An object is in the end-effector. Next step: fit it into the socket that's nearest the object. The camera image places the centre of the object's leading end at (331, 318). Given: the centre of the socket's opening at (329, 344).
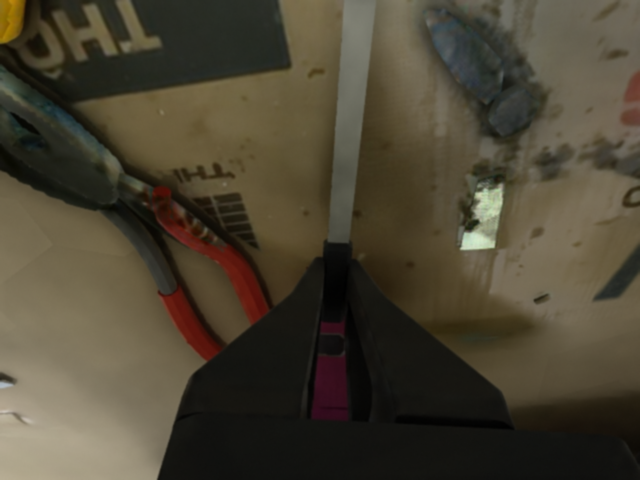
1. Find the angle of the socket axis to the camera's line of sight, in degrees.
35.7 degrees
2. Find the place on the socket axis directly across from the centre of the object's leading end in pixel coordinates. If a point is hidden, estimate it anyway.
(331, 314)
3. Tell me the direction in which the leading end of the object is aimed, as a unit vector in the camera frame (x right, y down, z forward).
[-0.04, 0.76, 0.65]
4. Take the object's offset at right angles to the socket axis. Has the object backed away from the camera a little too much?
No
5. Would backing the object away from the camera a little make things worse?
No
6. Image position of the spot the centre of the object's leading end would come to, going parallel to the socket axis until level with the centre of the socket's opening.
(329, 348)
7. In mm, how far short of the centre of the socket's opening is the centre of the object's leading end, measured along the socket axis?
19.0 mm
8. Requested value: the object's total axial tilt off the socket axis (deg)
0.8 degrees
